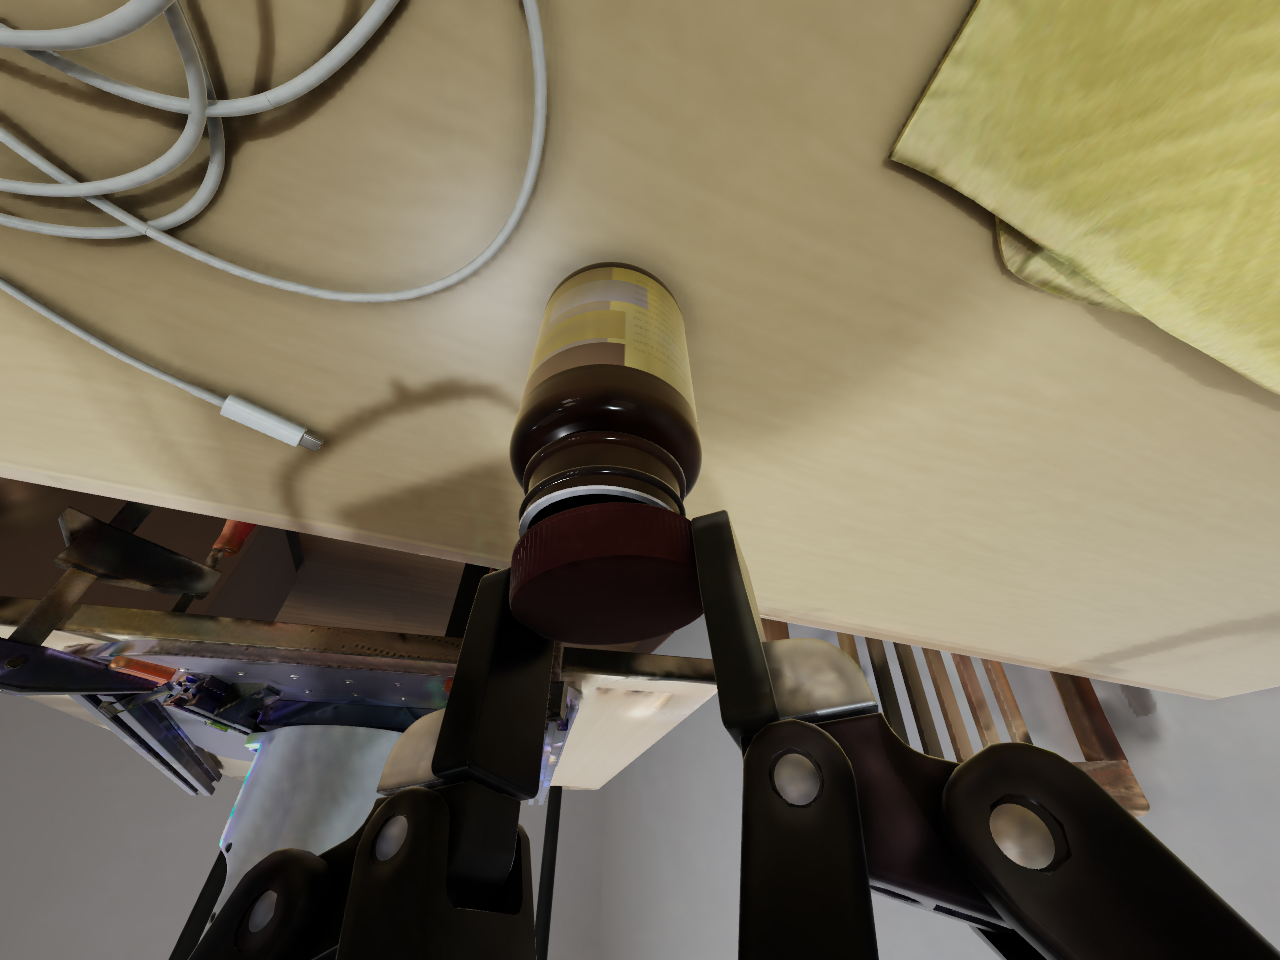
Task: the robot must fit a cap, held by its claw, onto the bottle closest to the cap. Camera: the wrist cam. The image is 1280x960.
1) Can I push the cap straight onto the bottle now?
No. Tilt the cap's back end 5° to the left, pivoting on its leading end. Shift the cap 2.2 mm to the left and 2.8 mm nearer to the camera. Then push it straight on.

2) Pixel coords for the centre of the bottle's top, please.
(602, 541)

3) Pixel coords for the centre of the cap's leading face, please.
(611, 560)

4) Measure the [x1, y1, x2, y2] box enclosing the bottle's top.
[517, 487, 684, 581]

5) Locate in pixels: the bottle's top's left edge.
(517, 537)

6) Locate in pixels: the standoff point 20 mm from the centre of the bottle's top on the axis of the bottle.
(597, 633)

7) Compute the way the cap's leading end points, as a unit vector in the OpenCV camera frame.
[-0.09, -0.76, 0.65]

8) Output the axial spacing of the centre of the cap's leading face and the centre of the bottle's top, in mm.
3.1 mm

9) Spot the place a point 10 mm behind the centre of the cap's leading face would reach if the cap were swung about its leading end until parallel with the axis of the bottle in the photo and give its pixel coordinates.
(610, 604)

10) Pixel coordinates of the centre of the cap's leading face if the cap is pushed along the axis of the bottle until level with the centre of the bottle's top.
(612, 548)
